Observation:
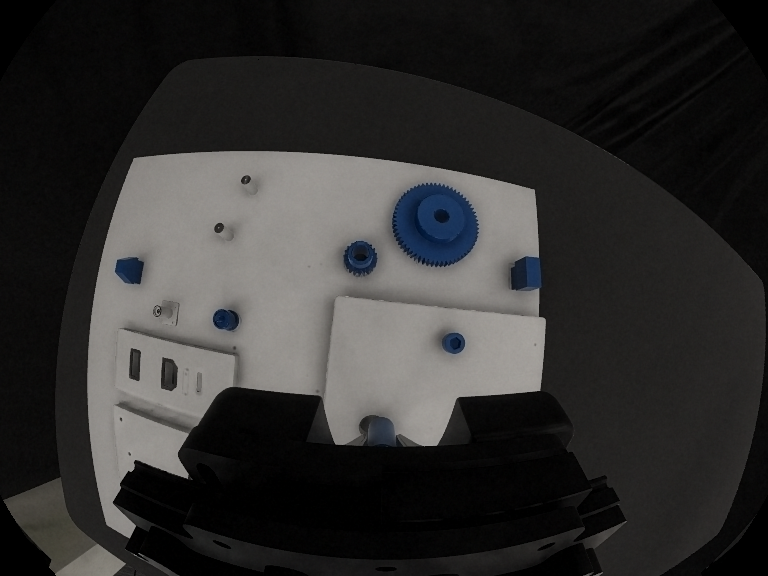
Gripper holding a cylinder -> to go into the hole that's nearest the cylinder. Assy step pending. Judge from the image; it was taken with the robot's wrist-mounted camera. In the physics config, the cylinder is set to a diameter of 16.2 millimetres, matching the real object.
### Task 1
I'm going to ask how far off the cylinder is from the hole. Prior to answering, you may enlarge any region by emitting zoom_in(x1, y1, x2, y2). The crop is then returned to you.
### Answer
zoom_in(330, 370, 430, 470)
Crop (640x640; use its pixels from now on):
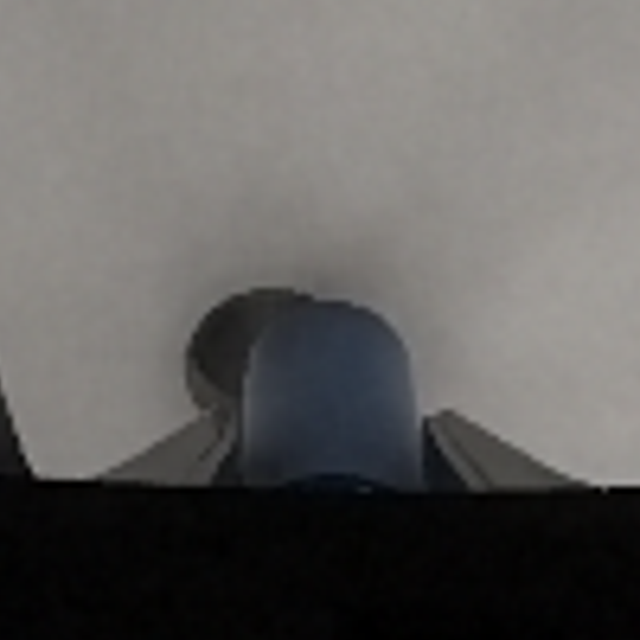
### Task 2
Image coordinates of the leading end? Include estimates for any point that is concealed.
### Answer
(329, 375)
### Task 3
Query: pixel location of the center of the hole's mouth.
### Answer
(270, 368)
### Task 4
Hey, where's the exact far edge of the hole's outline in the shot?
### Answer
(285, 444)
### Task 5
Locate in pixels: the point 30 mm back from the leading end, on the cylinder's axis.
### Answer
(331, 480)
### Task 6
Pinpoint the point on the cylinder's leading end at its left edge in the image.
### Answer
(248, 387)
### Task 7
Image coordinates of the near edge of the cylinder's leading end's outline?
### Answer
(314, 299)
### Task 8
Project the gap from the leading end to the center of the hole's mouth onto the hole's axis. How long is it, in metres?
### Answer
0.0020 m
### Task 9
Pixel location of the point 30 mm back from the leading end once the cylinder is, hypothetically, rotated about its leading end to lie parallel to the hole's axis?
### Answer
(355, 477)
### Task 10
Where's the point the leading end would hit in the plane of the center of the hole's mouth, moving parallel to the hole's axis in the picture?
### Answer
(328, 369)
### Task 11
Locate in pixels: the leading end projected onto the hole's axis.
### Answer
(271, 373)
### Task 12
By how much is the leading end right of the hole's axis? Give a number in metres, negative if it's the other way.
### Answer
0.0056
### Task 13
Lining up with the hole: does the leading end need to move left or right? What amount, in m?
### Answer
left, 0.0056 m
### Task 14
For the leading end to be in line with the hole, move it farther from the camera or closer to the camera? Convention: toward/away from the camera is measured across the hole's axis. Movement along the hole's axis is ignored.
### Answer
closer
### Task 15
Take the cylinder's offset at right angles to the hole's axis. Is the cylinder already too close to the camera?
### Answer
No
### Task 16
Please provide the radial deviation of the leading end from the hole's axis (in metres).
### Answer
0.0057 m
